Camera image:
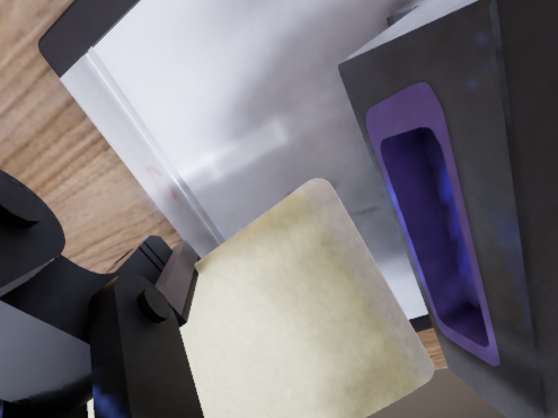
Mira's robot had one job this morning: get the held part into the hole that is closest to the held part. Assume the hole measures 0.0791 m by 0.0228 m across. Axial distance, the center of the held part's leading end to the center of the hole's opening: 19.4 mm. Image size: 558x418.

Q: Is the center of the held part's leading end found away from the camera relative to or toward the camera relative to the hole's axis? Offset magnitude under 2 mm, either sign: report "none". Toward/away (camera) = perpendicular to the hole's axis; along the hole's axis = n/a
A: Toward
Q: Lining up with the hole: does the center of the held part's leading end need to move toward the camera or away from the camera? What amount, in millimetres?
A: 6.0 mm away
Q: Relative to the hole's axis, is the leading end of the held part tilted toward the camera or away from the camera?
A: Toward
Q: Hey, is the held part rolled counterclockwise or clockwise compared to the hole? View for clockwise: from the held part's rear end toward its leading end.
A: Counterclockwise
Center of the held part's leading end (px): [382, 282]
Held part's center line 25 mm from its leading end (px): [308, 329]
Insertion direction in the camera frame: [0.83, -0.56, -0.09]
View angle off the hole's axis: 65°
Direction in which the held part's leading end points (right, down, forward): [0.81, -0.56, -0.16]
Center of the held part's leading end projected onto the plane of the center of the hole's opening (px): [442, 243]
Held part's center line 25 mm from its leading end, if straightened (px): [308, 329]
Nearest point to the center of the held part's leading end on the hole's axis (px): [381, 290]
